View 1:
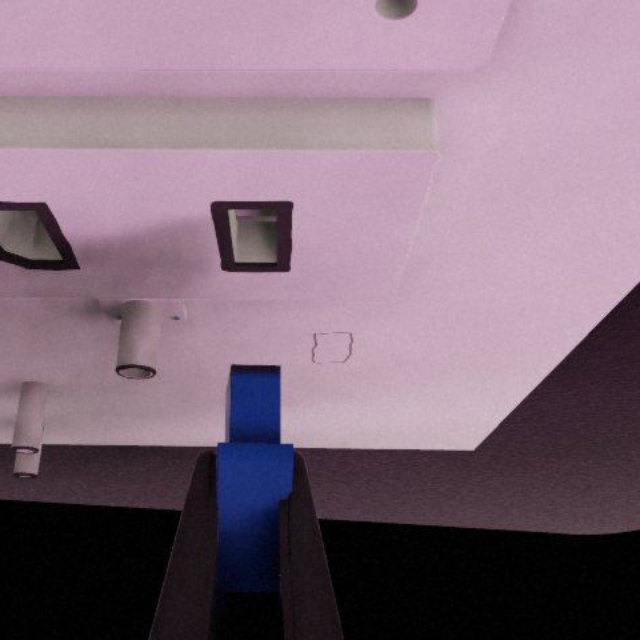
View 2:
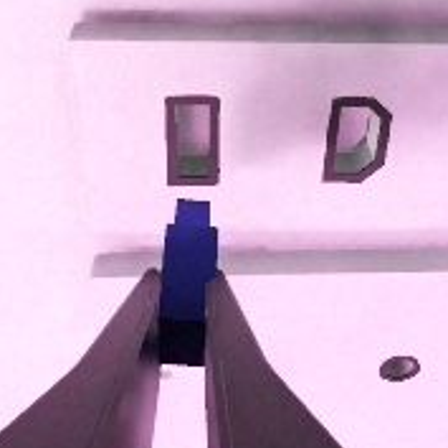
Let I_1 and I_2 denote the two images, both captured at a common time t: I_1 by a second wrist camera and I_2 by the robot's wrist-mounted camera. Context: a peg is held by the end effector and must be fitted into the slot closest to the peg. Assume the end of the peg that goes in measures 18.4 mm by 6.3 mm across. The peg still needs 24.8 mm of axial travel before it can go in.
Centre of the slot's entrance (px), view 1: (254, 240)
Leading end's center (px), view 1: (251, 380)
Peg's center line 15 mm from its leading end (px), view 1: (249, 493)
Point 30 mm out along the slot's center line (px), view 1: (248, 428)
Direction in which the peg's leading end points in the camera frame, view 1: [0.01, -0.93, 0.36]
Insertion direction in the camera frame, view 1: [0.02, -0.90, 0.44]
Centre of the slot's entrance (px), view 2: (192, 142)
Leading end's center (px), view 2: (188, 239)
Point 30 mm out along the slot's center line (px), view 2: (190, 234)
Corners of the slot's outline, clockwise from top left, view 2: (175, 104), (209, 104), (209, 177), (176, 177)
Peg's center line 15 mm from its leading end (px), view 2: (185, 292)
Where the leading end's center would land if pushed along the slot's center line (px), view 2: (191, 164)
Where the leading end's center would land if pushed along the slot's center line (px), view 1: (255, 222)
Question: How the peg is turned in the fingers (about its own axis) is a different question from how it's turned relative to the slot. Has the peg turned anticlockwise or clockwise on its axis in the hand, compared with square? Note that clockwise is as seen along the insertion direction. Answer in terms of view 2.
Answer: Clockwise
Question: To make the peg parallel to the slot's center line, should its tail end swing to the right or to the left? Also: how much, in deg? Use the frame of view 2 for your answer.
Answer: 1° right
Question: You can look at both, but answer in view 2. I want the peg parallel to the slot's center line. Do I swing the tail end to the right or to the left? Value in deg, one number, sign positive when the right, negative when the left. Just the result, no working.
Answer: 1
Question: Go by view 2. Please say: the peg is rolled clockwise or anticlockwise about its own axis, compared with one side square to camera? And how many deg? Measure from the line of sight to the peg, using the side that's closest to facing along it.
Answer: 3° clockwise
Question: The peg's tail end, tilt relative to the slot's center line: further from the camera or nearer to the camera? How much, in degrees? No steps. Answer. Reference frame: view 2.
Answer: 5° nearer
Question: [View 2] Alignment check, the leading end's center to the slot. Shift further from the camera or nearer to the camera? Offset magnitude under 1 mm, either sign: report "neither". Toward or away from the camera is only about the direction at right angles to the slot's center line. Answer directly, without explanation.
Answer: Nearer
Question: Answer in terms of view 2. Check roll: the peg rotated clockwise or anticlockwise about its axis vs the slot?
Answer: Clockwise
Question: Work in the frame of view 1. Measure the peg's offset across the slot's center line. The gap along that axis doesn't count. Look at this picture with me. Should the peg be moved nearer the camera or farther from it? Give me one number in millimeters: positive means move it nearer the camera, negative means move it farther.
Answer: -5.9 mm
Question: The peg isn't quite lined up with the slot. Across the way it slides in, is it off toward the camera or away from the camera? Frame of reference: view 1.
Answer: toward
